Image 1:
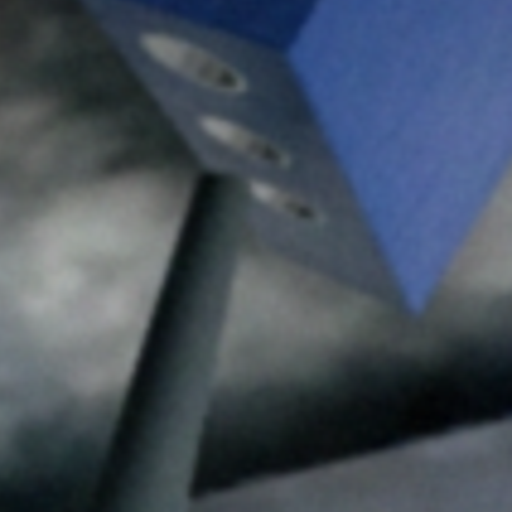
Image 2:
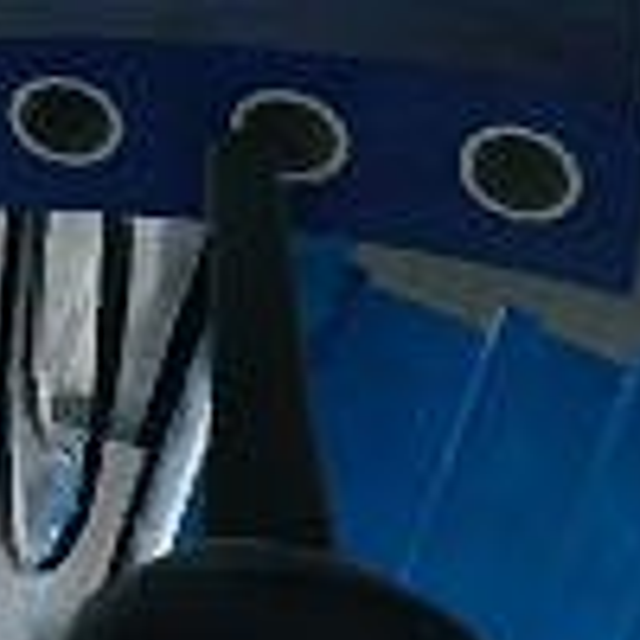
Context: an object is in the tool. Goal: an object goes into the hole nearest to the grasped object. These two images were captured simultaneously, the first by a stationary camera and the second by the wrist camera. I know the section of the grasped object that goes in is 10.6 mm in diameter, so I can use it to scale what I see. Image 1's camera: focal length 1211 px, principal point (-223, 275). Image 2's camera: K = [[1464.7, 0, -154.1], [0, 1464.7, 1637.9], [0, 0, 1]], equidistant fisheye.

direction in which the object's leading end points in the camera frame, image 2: [0.03, -0.96, -0.27]
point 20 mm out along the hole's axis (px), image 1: (166, 269)
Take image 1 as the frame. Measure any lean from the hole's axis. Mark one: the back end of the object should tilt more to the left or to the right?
left
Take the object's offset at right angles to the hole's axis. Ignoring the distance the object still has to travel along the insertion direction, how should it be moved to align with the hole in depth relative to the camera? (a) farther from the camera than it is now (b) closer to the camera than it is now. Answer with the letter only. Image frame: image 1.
b
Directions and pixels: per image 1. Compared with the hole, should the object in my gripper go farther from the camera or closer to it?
It should go closer to the camera.
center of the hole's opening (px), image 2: (288, 136)
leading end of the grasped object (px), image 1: (224, 185)
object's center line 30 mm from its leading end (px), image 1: (170, 384)
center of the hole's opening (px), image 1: (243, 141)
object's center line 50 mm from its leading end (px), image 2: (265, 484)
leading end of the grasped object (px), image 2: (241, 147)
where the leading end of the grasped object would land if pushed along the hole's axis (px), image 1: (245, 150)
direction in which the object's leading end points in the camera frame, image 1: [0.35, -0.88, 0.31]
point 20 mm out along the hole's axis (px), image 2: (257, 211)
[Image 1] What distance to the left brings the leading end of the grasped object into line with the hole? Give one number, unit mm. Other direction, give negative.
0.9
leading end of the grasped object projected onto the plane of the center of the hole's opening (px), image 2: (250, 128)
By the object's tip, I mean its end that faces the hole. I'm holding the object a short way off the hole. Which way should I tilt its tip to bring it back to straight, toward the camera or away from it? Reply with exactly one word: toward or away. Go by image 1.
toward
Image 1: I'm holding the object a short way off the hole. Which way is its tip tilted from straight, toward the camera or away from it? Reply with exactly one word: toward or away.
away
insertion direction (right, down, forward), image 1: [0.50, -0.86, -0.05]
